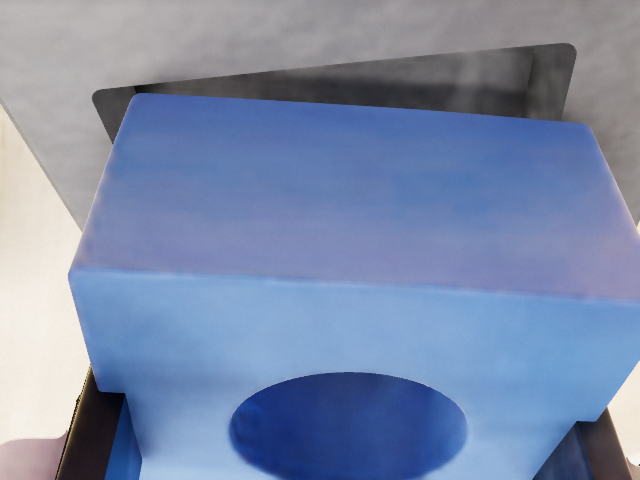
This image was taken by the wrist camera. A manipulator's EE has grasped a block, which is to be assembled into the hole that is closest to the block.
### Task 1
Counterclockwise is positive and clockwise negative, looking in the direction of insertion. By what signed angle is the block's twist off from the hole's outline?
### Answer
-9.4°
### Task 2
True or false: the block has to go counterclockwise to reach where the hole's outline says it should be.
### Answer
True.
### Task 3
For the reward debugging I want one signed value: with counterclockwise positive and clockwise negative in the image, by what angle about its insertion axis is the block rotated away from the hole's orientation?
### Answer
-9.4°
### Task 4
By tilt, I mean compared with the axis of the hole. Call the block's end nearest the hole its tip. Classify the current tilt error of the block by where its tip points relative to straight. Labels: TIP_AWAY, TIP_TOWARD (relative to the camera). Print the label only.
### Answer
TIP_AWAY
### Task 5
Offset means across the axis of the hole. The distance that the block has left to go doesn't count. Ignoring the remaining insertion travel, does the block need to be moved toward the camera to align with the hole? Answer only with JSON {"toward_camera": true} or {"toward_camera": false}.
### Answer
{"toward_camera": true}
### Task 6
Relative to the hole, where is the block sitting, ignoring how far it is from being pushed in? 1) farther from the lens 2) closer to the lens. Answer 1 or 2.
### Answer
1
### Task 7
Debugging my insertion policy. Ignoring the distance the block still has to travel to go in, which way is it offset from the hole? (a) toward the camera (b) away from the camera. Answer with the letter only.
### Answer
b
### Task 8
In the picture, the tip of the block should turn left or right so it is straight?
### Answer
left
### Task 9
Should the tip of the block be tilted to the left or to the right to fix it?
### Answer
The tip should be tilted to the left.
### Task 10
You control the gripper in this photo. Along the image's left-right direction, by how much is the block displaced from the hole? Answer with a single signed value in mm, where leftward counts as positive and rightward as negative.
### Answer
+0.9 mm
